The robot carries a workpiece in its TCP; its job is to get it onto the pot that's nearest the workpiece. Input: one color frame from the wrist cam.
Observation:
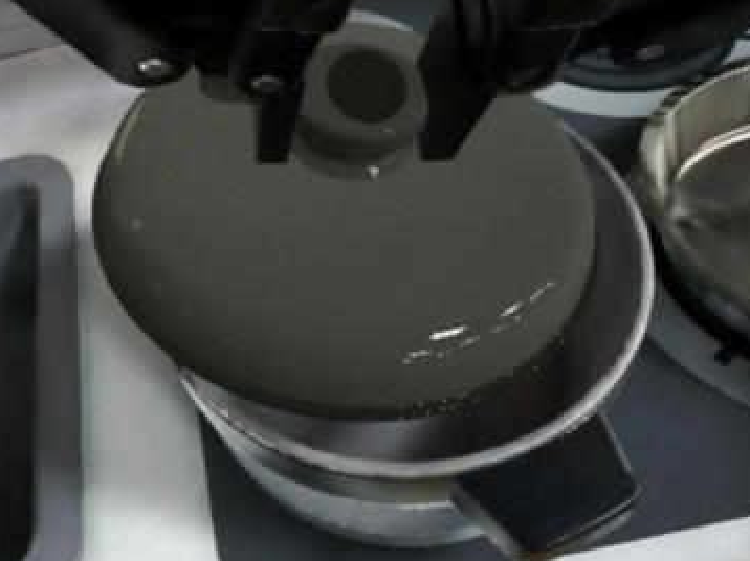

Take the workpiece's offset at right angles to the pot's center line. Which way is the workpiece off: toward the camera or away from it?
Away from the camera, 1.9 mm.
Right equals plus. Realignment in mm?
10.9 mm
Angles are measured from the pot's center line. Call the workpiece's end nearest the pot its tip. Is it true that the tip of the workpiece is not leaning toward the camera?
No
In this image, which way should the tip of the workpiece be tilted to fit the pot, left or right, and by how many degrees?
Right, 9.7 degrees
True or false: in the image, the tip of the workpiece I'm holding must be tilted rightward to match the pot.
True
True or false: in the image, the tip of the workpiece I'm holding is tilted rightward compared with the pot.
False
